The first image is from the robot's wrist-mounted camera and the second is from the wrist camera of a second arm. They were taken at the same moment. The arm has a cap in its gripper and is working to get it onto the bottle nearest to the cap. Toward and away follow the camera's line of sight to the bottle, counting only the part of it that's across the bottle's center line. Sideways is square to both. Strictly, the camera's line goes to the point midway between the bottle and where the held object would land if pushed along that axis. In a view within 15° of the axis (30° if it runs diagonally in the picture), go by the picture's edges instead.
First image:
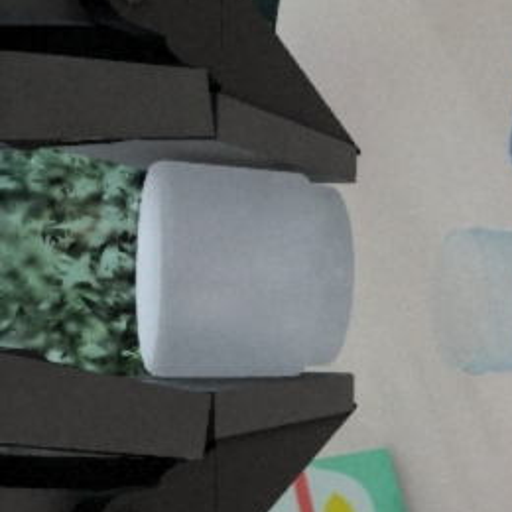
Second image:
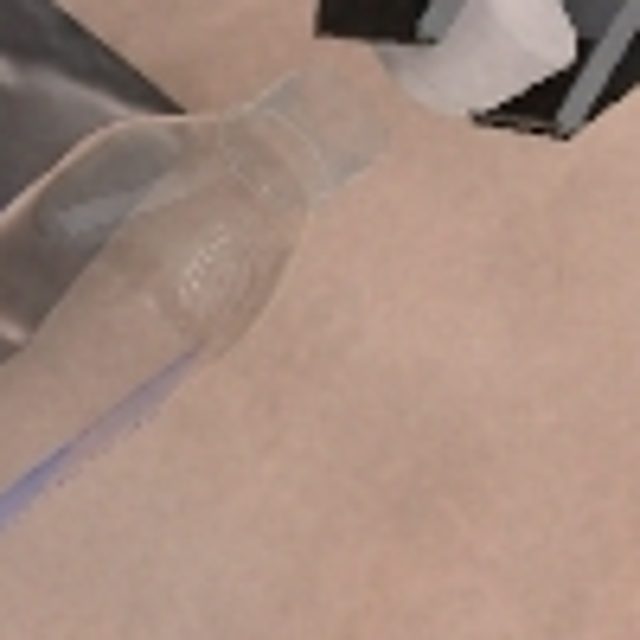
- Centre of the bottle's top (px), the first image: (468, 300)
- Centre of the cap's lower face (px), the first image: (328, 276)
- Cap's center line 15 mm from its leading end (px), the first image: (222, 271)
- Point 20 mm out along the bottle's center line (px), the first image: (349, 297)
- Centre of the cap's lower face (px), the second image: (417, 59)
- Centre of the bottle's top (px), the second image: (336, 117)
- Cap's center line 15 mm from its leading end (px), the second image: (482, 20)
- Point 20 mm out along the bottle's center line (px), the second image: (416, 67)
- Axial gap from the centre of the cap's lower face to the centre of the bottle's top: 23 mm
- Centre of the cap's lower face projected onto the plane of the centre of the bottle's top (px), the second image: (325, 117)
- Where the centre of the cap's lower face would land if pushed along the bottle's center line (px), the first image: (464, 281)
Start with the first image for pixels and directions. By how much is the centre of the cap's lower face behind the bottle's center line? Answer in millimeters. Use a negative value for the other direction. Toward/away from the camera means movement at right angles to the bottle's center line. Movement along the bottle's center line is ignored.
+2
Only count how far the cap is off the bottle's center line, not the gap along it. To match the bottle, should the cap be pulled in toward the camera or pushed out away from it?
Pulled in
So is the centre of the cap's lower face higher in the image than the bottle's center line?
Yes
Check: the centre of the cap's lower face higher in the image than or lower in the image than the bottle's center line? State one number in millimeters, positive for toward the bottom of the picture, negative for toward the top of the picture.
-3
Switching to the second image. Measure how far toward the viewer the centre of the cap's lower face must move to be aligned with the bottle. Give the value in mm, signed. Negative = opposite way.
-4
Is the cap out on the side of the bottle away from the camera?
No
